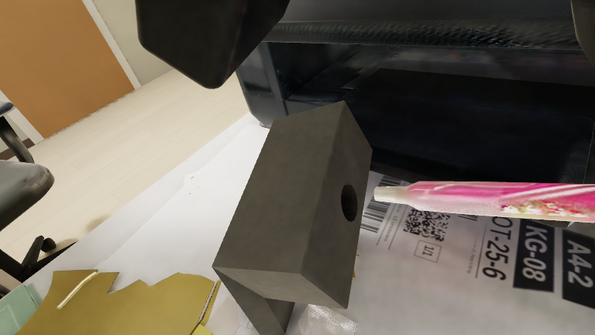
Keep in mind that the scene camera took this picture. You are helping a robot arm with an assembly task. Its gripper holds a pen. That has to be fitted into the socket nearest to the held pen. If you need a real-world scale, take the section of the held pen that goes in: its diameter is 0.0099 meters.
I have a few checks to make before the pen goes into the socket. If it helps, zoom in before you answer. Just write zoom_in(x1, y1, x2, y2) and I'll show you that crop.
zoom_in(340, 130, 510, 300)
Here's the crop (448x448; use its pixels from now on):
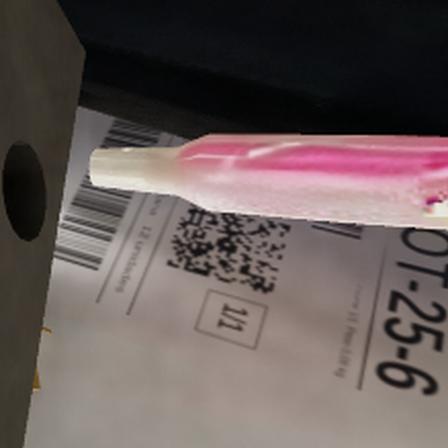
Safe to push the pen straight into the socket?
Not yet. Tilt the pen's back end 7° up in the image and 2° farther from the camera, pivoting on its leading end. Move the pen 2.6 mm down in the image and 3.2 mm farther from the camera. Then push it straight in.
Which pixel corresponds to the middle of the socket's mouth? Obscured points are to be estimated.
x=25, y=190
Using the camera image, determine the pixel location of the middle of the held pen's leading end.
x=96, y=167
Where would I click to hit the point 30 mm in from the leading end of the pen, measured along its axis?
x=338, y=178
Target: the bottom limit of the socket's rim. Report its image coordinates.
x=30, y=241
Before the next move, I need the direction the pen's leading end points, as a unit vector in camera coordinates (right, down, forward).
[-0.80, 0.01, 0.60]
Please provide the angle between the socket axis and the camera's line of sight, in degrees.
65°
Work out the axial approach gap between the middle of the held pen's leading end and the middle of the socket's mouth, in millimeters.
12.7 mm
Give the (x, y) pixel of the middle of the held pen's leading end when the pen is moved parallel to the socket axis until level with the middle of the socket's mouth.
x=14, y=174
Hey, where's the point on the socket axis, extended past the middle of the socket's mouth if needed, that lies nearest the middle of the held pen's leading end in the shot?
x=106, y=184
